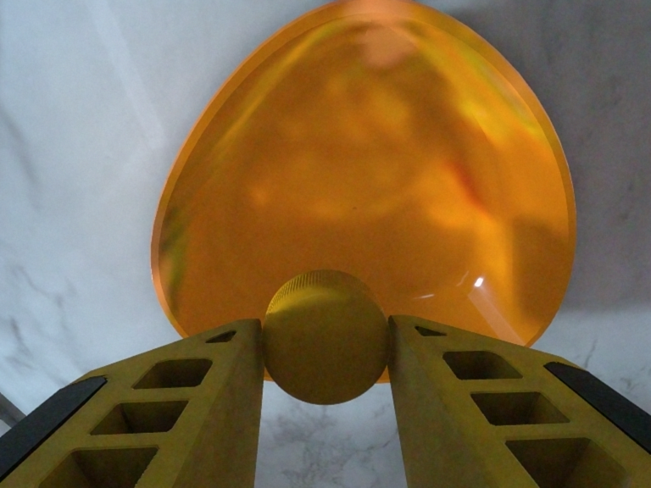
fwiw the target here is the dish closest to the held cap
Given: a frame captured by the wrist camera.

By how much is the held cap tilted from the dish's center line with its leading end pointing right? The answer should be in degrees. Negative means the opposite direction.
-3
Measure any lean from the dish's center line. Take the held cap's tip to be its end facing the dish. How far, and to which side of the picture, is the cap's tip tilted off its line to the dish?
3° to the left
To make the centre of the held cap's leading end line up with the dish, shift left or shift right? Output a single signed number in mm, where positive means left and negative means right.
-13.0
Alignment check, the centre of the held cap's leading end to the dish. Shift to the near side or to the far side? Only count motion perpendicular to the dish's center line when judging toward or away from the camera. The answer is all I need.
Near side
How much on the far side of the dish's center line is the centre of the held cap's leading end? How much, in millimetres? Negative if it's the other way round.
10.9
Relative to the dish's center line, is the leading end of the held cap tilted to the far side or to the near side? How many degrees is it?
23 degrees to the far side
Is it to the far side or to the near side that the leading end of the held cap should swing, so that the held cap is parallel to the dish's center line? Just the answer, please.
Near side
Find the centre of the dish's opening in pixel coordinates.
(371, 269)
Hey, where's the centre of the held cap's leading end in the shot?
(325, 327)
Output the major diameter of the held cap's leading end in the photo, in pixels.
120
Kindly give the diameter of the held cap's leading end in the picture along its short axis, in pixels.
112
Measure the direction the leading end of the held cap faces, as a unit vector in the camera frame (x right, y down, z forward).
[-0.02, -0.19, 0.98]
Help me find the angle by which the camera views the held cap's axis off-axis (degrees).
23
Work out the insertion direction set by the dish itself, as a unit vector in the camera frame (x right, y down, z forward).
[-0.02, -0.57, 0.82]
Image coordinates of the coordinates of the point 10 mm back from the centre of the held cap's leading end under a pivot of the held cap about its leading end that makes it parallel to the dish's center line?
(325, 359)
